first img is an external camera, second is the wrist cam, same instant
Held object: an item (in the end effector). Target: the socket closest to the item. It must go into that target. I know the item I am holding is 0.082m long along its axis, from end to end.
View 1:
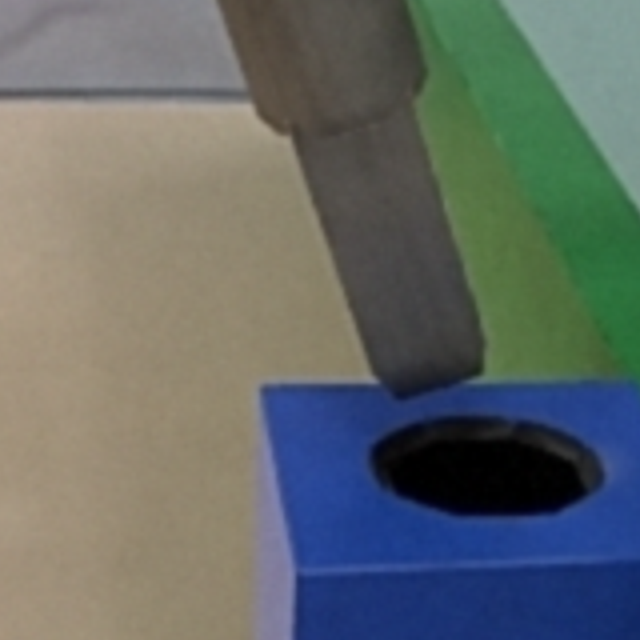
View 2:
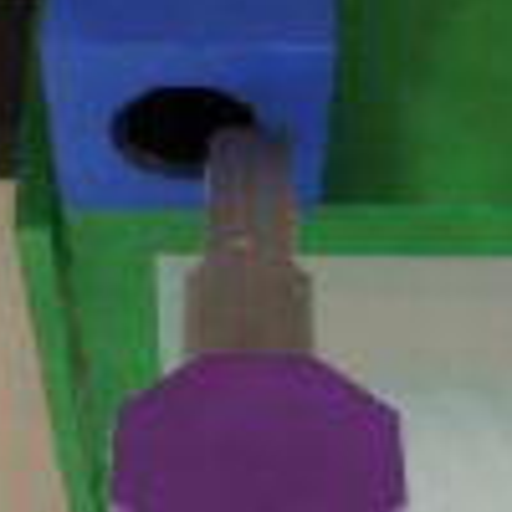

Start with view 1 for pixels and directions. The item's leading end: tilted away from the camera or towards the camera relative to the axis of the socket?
Away
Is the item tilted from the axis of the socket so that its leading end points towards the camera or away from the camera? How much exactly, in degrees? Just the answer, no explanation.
4 deg away
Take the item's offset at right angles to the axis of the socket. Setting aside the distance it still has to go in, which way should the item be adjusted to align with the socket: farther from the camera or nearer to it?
Nearer
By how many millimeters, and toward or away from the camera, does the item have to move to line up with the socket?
6 mm toward the camera.
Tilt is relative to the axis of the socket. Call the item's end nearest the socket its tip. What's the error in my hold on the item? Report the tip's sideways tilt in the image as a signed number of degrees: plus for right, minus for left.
18°
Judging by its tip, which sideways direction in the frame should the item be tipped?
Left
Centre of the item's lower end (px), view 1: (435, 372)
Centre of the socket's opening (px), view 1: (488, 464)
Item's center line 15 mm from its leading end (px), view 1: (371, 179)
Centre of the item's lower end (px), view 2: (249, 151)
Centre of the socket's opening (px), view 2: (188, 134)
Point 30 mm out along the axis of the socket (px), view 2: (181, 398)
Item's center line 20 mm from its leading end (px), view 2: (248, 282)
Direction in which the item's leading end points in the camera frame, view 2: [-0.03, -0.67, 0.74]
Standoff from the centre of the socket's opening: 4 mm
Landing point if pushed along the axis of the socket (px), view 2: (250, 117)
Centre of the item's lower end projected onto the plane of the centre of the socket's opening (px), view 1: (432, 426)
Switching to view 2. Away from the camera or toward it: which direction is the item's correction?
Away from the camera.
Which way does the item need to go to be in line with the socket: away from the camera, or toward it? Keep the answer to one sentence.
It needs to go away from the camera.
